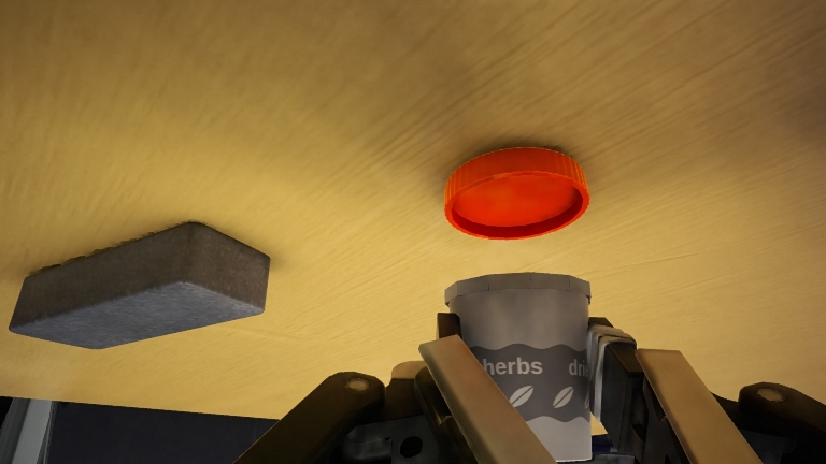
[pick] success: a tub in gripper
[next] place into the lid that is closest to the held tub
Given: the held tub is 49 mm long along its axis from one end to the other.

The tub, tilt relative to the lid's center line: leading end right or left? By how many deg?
2° right
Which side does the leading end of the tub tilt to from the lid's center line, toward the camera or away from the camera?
Toward
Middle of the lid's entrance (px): [515, 209]
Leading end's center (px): [516, 290]
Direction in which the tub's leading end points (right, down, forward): [0.01, -0.95, 0.33]
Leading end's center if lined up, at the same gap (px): [524, 300]
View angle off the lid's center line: 62°
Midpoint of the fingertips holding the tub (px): [517, 343]
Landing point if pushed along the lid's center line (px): [507, 196]
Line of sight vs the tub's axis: 77°
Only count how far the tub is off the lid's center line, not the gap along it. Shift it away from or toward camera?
Away
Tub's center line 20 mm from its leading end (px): [520, 354]
